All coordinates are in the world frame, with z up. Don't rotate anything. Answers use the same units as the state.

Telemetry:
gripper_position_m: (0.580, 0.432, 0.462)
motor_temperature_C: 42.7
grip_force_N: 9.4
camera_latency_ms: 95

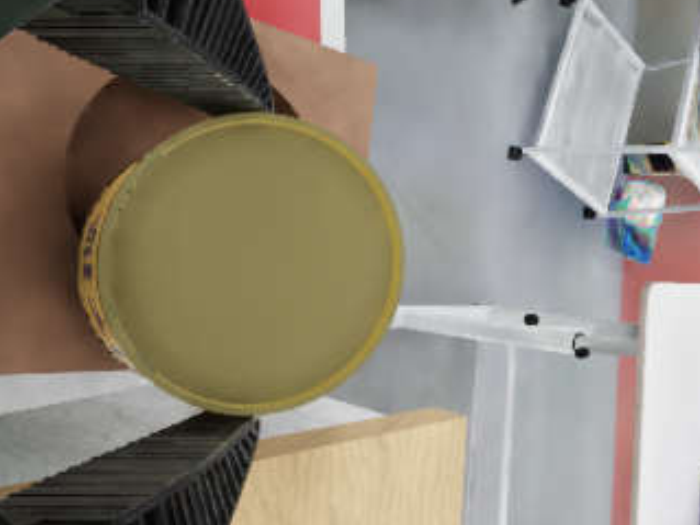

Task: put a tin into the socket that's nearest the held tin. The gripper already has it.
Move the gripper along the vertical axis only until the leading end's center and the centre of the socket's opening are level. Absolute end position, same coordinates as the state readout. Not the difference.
(0.580, 0.432, 0.454)
